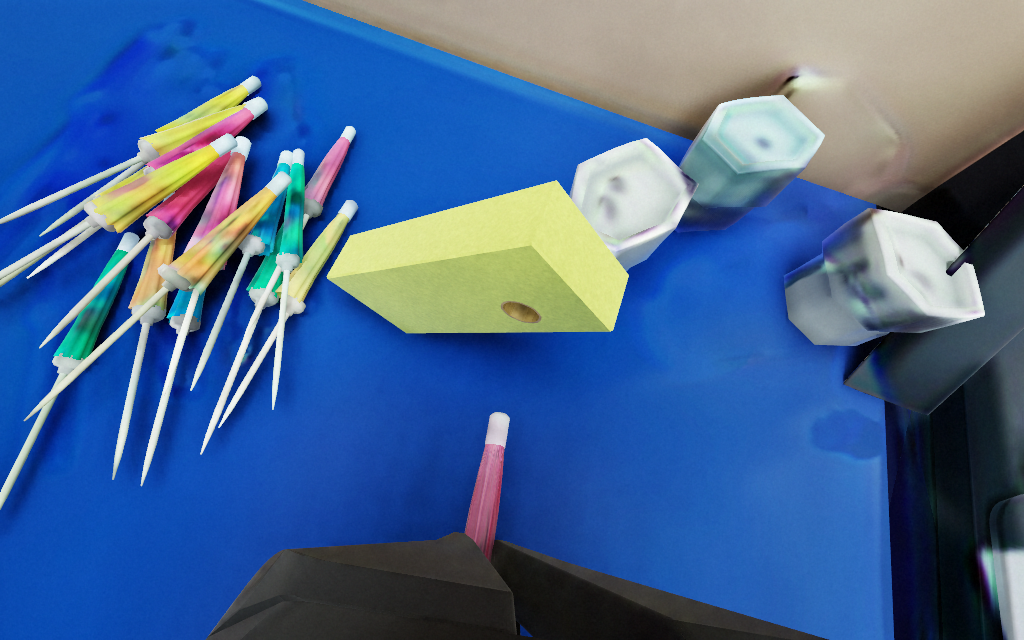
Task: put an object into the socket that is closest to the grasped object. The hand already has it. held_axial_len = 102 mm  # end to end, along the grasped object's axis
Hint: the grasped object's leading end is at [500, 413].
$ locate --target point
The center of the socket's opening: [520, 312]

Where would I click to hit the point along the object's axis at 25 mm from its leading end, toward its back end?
[482, 519]
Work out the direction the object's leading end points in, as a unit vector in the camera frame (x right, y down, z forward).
[0.16, -0.87, 0.46]
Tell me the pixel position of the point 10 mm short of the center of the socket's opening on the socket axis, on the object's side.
[508, 343]
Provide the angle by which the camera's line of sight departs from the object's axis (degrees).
73°
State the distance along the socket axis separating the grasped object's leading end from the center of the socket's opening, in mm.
29.1 mm
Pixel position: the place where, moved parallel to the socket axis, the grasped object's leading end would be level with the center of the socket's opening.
[536, 314]
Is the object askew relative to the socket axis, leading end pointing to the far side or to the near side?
far side
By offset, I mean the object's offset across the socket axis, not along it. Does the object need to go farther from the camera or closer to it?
Farther from the camera, by 2.6 mm.
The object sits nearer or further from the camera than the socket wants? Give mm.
Nearer, 2.6 mm.
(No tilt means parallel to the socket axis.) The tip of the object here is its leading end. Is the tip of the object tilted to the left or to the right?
The tip is tilted to the left.
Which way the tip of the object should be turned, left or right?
It should be turned to the right.
